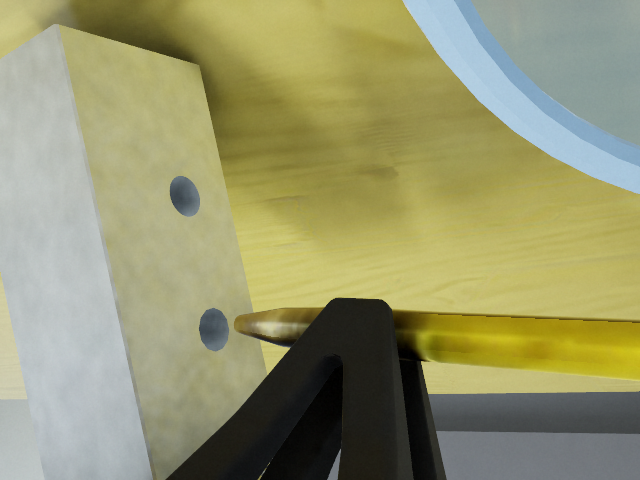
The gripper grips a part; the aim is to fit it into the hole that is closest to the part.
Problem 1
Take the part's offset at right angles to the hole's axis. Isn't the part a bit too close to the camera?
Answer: Yes
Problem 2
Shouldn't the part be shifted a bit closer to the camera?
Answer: No
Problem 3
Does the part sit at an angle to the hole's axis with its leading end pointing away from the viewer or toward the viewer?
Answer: Away
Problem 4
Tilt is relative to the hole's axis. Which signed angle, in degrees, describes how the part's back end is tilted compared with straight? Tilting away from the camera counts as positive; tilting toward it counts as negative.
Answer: -5°
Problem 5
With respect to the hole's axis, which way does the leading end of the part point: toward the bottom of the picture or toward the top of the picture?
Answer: Up
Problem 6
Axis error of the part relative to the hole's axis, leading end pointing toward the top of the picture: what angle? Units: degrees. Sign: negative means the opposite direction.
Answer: 9
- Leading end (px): (240, 324)
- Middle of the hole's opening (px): (214, 329)
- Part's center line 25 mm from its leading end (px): (315, 328)
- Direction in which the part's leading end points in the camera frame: [-0.82, 0.04, 0.57]
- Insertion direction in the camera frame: [-0.85, 0.20, 0.48]
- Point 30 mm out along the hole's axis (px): (301, 315)
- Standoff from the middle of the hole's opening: 13 mm
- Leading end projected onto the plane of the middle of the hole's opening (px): (205, 329)
